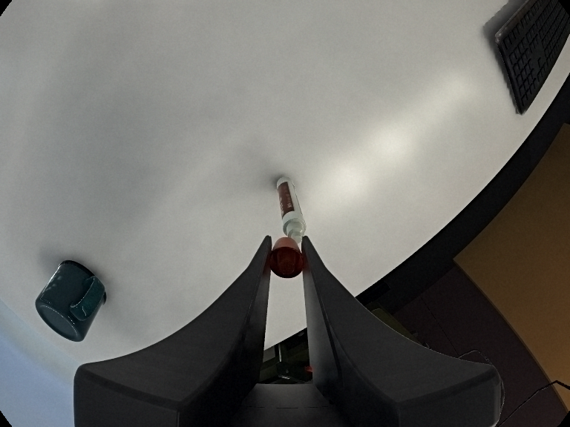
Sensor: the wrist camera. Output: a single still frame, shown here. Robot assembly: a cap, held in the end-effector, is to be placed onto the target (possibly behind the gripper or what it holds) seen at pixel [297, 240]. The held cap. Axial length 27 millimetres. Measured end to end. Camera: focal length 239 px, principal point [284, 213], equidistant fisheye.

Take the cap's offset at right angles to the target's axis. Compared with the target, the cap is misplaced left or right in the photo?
Left
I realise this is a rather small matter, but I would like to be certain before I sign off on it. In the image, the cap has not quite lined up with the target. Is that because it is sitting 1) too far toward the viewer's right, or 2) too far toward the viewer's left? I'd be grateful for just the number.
2
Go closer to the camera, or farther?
Farther.
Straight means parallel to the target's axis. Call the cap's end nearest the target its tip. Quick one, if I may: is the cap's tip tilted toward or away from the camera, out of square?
Away
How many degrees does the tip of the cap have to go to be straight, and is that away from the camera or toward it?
15°, toward the camera
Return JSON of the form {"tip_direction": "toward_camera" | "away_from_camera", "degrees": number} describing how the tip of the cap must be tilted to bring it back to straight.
{"tip_direction": "toward_camera", "degrees": 15}
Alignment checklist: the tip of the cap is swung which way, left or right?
right
